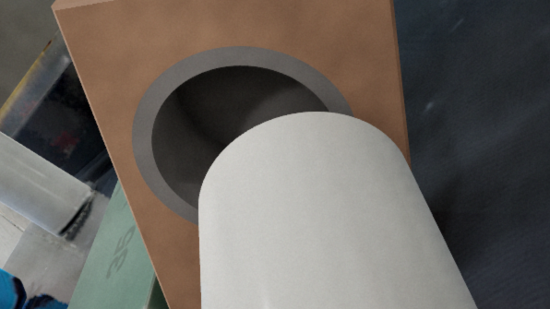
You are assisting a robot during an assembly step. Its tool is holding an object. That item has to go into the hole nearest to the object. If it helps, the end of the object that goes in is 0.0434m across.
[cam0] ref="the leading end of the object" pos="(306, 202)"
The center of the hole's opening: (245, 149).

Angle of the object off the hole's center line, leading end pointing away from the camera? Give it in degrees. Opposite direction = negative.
2

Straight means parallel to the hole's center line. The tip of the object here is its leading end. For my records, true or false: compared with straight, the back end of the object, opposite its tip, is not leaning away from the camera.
True

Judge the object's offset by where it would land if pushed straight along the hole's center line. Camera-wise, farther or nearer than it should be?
Nearer

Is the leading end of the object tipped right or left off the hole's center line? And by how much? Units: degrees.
left, 8°

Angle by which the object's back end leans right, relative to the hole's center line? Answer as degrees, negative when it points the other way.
8

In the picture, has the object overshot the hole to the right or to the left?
It has overshot to the right.

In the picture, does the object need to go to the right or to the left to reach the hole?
It needs to go to the left.

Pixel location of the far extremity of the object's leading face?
(298, 282)

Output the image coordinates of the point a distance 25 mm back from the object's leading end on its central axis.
(327, 288)

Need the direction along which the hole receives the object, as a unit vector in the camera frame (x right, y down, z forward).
[0.03, -0.56, 0.83]

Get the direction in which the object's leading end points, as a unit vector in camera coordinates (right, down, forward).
[-0.12, -0.54, 0.84]

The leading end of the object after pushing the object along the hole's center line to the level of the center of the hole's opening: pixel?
(306, 135)
